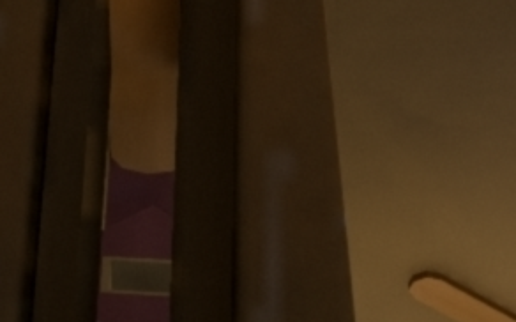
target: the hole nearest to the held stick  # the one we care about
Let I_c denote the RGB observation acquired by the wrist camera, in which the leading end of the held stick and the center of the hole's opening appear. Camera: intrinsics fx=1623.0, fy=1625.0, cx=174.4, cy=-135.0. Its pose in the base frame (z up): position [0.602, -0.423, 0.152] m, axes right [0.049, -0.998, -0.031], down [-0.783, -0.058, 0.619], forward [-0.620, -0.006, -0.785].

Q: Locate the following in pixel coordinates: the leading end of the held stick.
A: [148, 165]
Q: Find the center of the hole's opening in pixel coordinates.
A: [149, 276]
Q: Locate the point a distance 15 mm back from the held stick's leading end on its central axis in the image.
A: [148, 78]
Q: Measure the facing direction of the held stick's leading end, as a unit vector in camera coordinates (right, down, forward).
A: [-0.01, 0.56, 0.83]
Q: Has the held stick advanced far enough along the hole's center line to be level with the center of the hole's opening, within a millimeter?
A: no
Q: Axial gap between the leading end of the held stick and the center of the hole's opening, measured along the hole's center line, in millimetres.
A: 20.0 mm
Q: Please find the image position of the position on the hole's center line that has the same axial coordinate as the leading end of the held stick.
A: [154, 203]
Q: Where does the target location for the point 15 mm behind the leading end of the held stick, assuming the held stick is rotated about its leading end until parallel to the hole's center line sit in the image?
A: [152, 92]
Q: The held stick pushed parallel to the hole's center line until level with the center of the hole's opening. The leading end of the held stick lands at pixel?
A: [143, 243]
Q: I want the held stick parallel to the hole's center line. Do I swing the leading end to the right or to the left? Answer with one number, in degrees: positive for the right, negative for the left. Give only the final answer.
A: -1
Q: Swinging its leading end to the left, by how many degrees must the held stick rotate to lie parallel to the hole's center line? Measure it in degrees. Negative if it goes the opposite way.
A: 1
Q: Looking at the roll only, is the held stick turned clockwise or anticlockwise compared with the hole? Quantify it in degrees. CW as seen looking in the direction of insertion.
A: 0°
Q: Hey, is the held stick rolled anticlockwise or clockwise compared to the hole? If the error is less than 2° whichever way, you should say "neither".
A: neither
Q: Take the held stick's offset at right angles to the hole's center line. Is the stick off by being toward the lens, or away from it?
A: Away from the lens, 3.0 mm.
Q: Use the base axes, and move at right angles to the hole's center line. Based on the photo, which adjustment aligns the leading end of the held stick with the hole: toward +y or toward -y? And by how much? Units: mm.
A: -y, 0.7 mm
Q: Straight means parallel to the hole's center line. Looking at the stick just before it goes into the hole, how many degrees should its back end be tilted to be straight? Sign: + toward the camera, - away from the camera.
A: +4°
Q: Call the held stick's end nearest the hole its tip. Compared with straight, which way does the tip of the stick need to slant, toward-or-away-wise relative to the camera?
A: Away from the camera
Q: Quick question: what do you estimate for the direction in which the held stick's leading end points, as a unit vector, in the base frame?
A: [-0.95, -0.02, -0.30]
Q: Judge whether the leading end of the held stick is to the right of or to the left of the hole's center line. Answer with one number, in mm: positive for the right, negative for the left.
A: -0.7
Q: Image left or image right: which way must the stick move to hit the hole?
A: Image right
